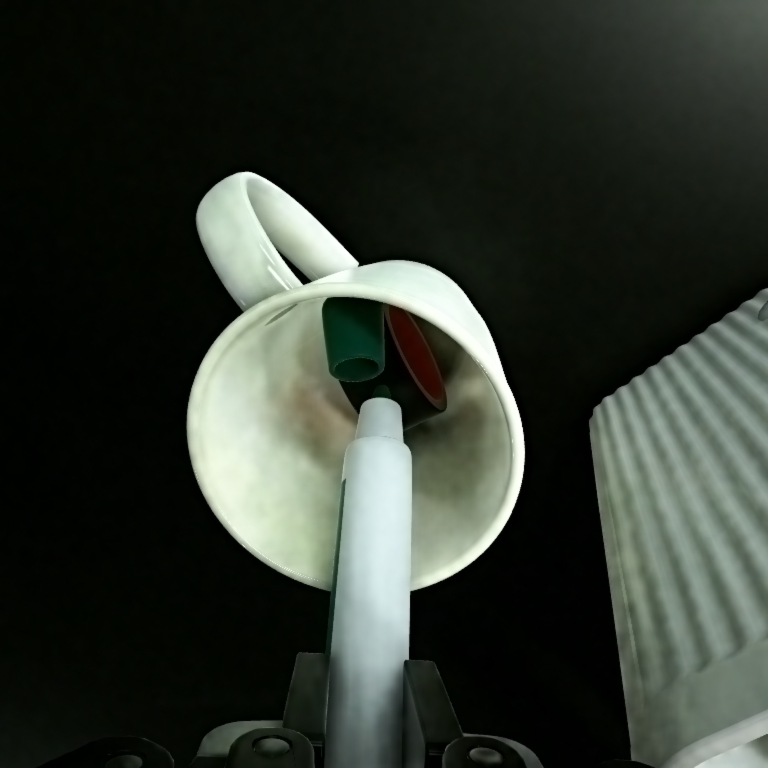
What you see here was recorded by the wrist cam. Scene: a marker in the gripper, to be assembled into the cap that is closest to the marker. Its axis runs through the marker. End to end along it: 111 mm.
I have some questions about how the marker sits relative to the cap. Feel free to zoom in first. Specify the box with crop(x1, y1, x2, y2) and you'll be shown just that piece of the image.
crop(270, 260, 520, 510)
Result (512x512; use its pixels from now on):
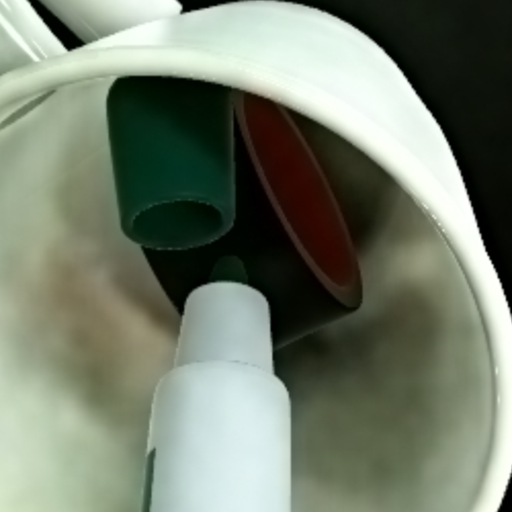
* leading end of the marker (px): (229, 261)
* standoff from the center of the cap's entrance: 9.8 mm
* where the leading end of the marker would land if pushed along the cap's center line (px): (225, 199)
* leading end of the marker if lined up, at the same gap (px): (180, 285)
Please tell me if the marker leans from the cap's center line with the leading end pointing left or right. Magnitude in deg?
6° right
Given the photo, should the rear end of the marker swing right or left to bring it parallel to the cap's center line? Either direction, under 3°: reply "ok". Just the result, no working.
right
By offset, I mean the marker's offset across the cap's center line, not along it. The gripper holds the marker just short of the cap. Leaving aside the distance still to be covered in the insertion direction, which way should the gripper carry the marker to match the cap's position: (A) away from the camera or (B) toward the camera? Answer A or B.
A
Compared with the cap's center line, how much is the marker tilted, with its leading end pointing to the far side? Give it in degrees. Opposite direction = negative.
+9
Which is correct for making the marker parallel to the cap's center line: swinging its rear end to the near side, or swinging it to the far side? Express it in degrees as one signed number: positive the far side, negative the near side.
+9
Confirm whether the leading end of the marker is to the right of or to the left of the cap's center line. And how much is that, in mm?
7.0 mm right
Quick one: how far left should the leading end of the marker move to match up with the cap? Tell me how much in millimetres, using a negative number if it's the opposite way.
+7.0
